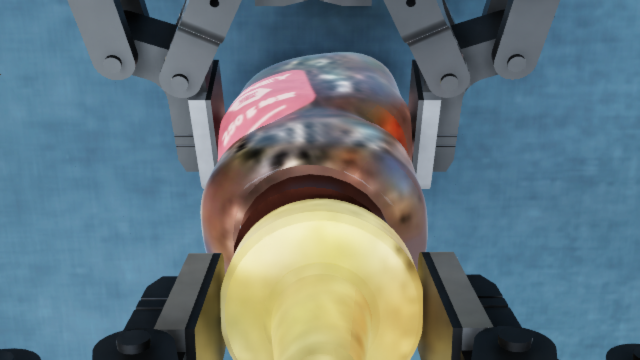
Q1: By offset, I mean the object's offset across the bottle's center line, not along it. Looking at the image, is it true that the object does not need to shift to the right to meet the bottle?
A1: Yes
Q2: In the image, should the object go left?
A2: Yes
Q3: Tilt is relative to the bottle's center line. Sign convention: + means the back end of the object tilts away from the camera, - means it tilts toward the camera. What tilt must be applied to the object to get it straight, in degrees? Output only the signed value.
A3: +10.6
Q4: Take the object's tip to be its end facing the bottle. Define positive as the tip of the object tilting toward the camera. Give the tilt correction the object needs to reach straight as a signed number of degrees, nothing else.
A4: 10.6
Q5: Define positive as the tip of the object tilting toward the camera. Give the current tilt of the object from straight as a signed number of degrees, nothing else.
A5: -10.6
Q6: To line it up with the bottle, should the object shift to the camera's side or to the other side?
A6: the camera's side
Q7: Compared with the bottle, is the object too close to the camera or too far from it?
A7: Too far
